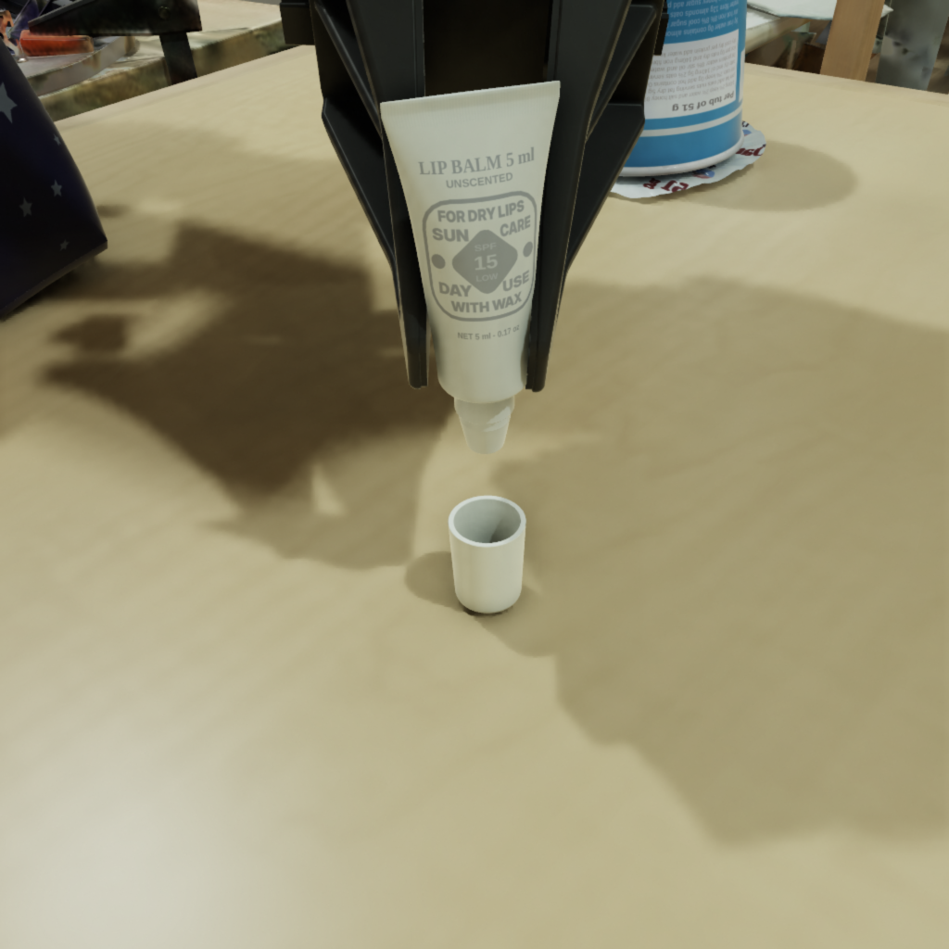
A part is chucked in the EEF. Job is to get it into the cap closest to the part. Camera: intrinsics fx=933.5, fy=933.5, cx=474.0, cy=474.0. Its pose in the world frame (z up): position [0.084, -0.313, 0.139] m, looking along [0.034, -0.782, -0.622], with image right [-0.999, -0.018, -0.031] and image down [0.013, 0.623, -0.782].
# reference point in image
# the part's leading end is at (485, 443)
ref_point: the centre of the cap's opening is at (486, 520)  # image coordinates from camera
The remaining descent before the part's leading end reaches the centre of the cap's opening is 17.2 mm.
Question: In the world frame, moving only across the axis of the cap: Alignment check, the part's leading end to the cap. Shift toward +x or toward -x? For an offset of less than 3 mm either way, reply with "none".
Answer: none

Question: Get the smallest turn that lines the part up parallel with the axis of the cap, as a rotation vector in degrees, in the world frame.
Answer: [5, 0, 0]

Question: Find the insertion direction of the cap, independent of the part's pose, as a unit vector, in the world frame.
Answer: [0.00, 0.00, -1.00]

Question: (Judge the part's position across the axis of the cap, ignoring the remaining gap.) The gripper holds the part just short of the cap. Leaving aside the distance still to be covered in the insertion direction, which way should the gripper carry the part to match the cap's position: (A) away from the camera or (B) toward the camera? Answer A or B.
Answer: B

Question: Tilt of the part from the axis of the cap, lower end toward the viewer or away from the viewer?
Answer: away

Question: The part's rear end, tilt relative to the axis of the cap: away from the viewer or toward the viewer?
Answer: toward

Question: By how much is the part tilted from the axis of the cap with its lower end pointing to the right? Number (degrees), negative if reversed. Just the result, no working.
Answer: 0

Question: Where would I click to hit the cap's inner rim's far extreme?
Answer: (486, 498)

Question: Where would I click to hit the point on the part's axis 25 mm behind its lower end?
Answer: (481, 330)

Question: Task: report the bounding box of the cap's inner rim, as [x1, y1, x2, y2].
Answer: [453, 499, 520, 542]

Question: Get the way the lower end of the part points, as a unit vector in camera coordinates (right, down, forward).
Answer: [0.04, 0.73, 0.69]

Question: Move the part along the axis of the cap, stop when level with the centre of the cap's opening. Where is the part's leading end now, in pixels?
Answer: (487, 515)

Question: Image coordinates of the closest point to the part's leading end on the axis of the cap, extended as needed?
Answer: (484, 449)

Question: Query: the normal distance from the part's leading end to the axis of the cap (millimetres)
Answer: 1.6
